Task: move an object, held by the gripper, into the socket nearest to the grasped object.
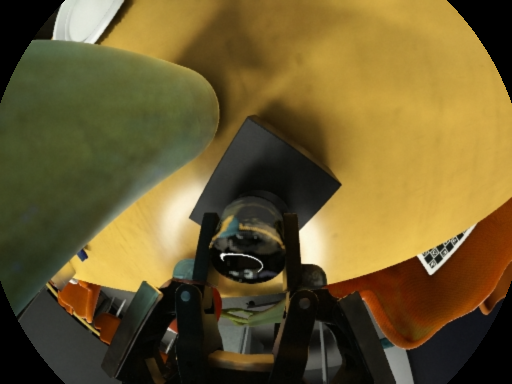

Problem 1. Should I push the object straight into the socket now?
No. Swing the object's tail end 4.0° left, pivoting on its leading end. Move the object 3.7 mm right and 0.6 mm towards the camera. Then guide it straight in.
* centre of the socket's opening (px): (259, 217)
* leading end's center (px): (252, 221)
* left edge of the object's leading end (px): (223, 216)
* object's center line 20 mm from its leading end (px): (249, 243)
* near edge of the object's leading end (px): (257, 195)
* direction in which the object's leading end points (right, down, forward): [0.05, -0.44, 0.90]
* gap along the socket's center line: 4.8 mm
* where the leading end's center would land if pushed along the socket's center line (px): (253, 217)
